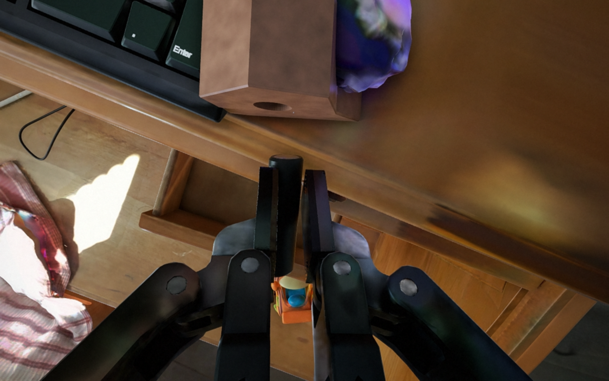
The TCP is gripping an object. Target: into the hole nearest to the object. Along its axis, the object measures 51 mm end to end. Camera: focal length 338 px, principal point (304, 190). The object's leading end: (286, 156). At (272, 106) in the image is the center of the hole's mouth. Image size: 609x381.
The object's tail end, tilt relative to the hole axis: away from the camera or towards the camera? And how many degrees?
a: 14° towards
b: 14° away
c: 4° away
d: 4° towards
b
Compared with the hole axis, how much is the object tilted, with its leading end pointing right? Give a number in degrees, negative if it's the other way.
0
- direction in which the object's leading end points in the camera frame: [0.06, -0.96, -0.26]
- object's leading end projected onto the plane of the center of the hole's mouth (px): (289, 106)
